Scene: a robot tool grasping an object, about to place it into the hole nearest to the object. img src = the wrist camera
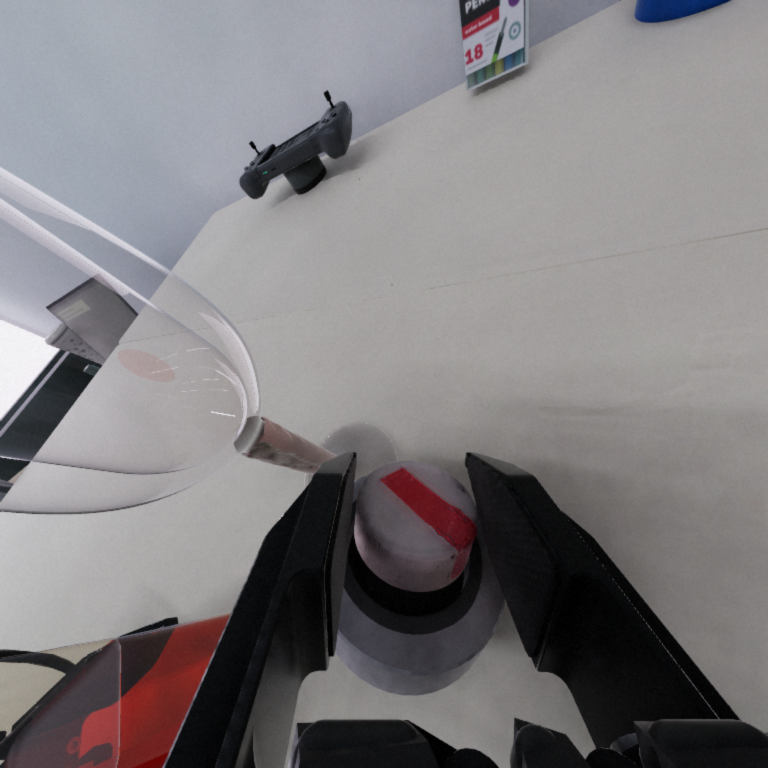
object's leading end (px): (411, 529)
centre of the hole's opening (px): (408, 541)
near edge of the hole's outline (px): (394, 613)
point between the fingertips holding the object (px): (411, 458)
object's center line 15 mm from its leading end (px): (417, 497)
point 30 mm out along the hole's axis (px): (419, 484)
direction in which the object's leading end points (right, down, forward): [-0.08, 0.91, 0.41]
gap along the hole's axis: 5 mm
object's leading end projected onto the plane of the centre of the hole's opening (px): (409, 537)
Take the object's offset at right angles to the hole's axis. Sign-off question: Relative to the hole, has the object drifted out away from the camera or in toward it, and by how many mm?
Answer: Out away from the camera, 2 mm
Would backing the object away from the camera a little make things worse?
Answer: Yes
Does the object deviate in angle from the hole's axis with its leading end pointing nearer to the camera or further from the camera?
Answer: nearer
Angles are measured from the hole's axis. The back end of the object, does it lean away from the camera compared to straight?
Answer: Yes
